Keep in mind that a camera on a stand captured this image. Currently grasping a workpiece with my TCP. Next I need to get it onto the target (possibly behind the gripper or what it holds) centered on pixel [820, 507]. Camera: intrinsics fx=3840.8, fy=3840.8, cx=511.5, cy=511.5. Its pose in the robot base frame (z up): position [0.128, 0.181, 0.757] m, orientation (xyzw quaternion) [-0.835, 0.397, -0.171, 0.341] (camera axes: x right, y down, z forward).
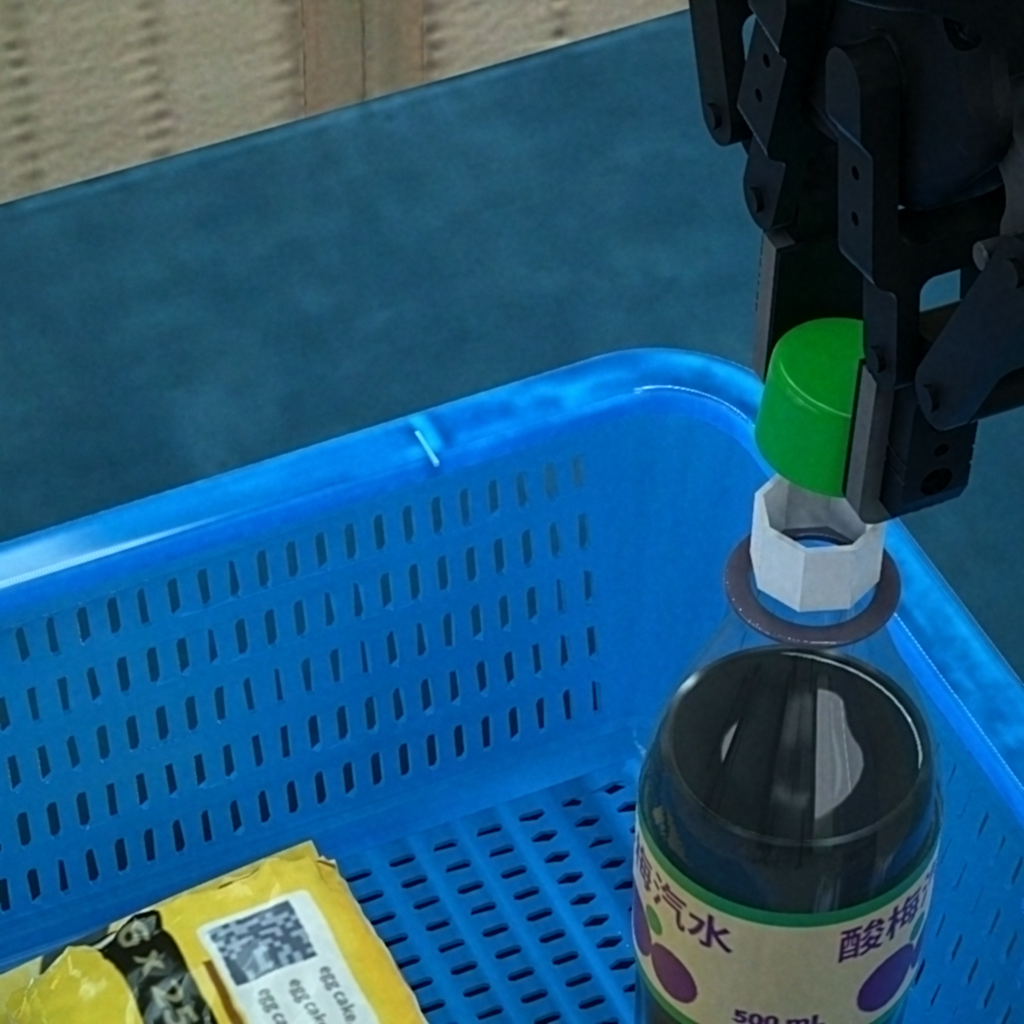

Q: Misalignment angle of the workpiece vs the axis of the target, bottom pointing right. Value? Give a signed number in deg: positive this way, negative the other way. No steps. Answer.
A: -7

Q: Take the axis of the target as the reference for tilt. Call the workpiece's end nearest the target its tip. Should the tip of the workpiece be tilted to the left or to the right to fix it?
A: The tip should be tilted to the right.

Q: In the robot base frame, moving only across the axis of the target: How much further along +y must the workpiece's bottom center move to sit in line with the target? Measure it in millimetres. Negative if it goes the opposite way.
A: -1.5

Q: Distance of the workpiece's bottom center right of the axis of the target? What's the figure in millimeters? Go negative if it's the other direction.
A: 1.4

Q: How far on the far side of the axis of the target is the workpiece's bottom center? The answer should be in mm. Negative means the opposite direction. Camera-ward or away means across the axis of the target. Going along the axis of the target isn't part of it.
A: 5.2

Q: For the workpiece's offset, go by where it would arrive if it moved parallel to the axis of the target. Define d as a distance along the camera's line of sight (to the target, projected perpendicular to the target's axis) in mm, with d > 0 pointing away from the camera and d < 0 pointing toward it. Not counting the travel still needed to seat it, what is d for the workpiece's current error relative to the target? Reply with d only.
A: 5.2

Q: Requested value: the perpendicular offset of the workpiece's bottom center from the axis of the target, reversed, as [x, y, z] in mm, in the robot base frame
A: [-5.2, -1.5, 0.0]

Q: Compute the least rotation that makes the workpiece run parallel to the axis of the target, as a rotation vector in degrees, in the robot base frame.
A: [-3, -7, 0]

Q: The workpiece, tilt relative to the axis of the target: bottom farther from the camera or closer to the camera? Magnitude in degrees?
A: closer, 4°

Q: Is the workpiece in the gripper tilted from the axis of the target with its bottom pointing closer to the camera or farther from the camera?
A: closer
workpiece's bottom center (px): [834, 443]
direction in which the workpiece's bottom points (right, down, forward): [-0.14, 0.74, 0.66]
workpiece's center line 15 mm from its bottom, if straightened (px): [840, 385]
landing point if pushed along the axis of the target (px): [829, 489]
